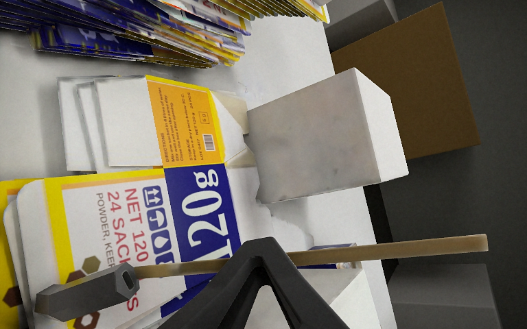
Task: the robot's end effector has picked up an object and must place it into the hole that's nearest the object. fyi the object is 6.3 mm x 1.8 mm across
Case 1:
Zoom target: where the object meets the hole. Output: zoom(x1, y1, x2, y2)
zoom(90, 229, 190, 329)
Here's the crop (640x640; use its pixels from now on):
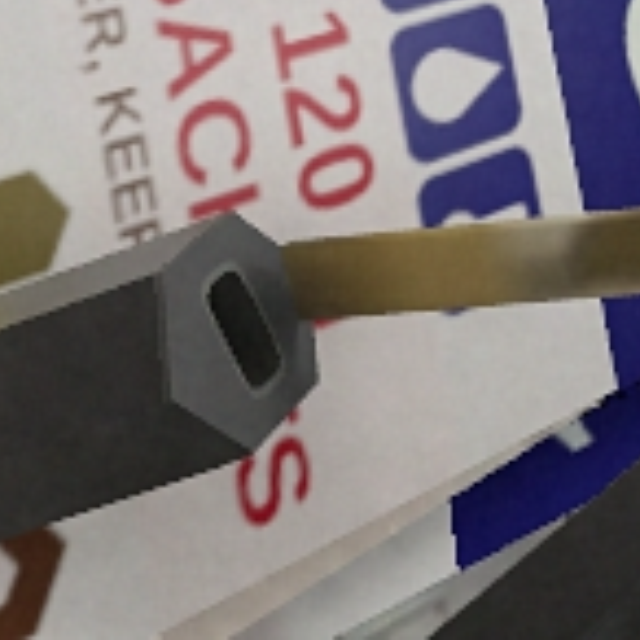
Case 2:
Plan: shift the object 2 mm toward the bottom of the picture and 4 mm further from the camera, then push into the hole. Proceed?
Not yet. That move goes the wrong way. Swing the object's rear end 12.1 degrees toward the top of the picture, pivoting on its leading end. Move the object 2 mm toward the bottom of the picture and 4 mm nearer to the camera. Then guide it straight in.
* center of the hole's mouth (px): [244, 329]
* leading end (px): [297, 281]
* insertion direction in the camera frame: [-0.92, 0.36, 0.18]
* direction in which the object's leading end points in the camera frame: [-0.96, 0.16, 0.24]
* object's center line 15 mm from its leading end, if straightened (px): [463, 222]
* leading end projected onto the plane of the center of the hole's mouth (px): [272, 289]
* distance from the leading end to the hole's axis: 4 mm
